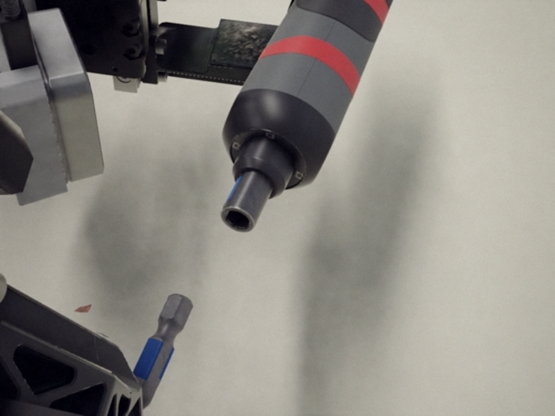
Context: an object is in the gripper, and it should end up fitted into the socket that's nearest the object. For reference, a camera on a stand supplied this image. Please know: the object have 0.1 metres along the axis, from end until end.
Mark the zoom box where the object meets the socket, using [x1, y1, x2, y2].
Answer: [70, 70, 400, 400]
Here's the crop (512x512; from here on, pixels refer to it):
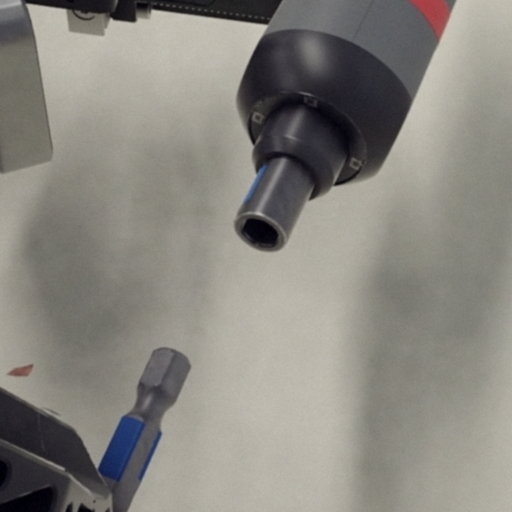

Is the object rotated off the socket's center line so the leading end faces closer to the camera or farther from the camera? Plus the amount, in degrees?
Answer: Closer, 3.4°

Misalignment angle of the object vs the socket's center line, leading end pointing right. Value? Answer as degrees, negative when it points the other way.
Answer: -2.7

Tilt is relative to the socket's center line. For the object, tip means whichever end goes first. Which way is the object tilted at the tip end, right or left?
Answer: Left

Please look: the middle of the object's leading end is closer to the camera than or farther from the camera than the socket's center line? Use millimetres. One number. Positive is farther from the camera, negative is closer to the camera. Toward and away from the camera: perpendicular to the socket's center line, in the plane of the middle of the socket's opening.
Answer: -5
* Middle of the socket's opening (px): x=259, y=233
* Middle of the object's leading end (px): x=173, y=356
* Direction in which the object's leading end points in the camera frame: [0.30, -0.76, 0.58]
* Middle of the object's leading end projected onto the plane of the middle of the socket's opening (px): x=250, y=208
